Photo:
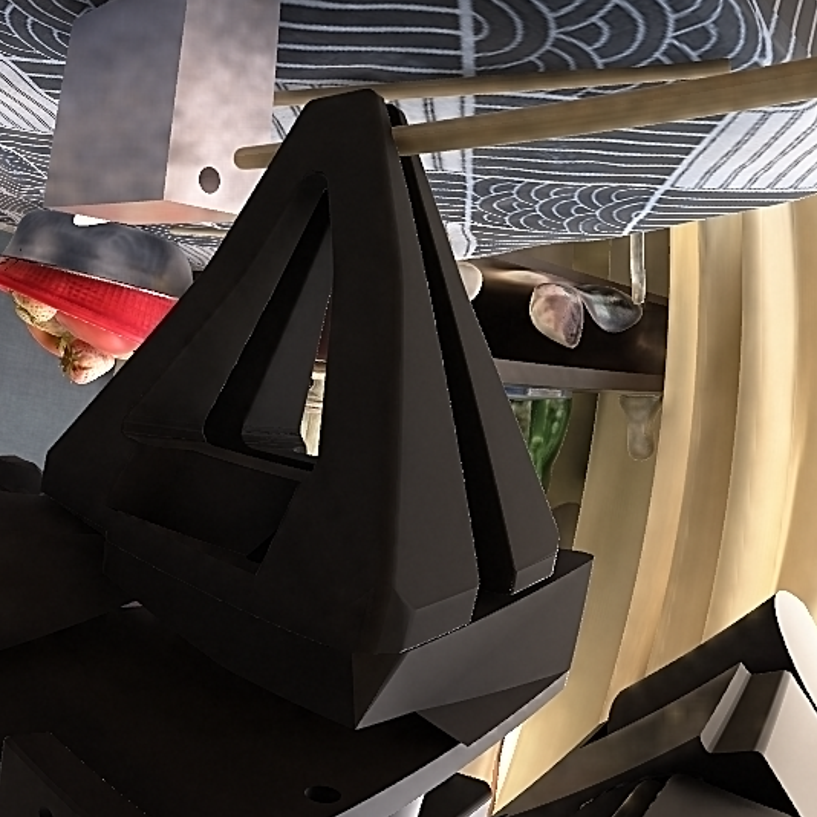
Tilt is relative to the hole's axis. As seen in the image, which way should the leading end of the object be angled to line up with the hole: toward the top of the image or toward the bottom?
bottom

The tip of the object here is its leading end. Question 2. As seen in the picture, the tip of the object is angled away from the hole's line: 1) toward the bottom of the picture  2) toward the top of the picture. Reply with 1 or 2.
2

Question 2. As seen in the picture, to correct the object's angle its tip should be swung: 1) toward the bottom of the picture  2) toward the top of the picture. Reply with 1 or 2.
1

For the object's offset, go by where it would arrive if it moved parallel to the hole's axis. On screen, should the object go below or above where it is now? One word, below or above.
below

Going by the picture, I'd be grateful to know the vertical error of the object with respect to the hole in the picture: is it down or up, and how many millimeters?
Up, 3 mm

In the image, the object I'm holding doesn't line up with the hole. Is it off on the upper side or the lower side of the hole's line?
upper

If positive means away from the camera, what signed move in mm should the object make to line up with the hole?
-2 mm

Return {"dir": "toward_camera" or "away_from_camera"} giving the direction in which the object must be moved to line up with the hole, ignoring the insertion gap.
{"dir": "toward_camera"}
